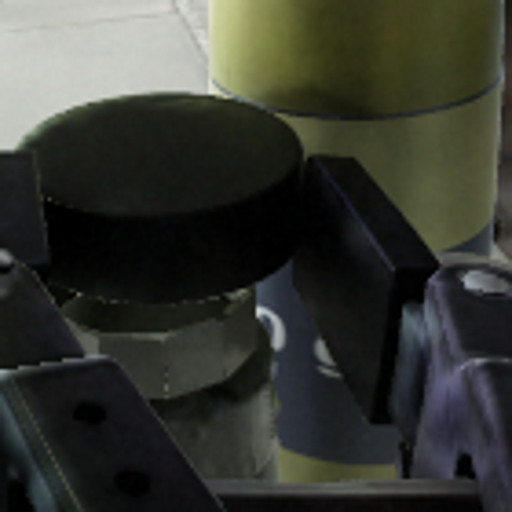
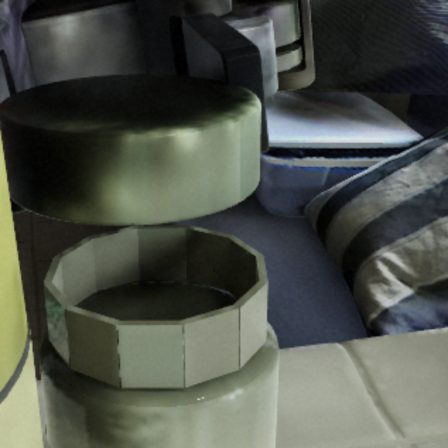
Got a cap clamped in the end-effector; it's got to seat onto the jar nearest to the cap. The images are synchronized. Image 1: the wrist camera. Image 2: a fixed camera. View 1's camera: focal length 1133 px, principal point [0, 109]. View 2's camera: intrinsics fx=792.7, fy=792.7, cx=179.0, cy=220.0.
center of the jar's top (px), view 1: [142, 274]
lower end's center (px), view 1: [158, 229]
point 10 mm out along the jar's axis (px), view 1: [138, 222]
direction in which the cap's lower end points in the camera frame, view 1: [0.12, 0.91, 0.40]
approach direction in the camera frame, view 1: [0.11, 0.92, 0.38]
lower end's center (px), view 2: [132, 180]
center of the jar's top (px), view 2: [155, 268]
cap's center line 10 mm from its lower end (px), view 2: [130, 124]
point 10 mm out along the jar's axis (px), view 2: [153, 215]
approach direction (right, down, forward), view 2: [0.02, 0.92, 0.40]
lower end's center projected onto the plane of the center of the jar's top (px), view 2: [136, 248]
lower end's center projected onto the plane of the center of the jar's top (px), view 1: [163, 301]
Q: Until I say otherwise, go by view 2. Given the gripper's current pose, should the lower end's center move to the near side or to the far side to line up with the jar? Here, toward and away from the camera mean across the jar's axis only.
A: near side
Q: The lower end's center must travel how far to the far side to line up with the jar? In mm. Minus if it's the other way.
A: -9
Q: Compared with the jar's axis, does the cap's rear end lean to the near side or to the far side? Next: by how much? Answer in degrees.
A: 1° to the far side
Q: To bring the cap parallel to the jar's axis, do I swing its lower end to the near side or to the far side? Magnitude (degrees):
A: 1° to the far side
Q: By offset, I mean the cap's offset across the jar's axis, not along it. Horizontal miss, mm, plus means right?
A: -3 mm
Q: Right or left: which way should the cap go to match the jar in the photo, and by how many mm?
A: Right, 3 mm
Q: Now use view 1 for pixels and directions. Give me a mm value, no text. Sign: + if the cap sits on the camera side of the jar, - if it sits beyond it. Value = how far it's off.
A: 9
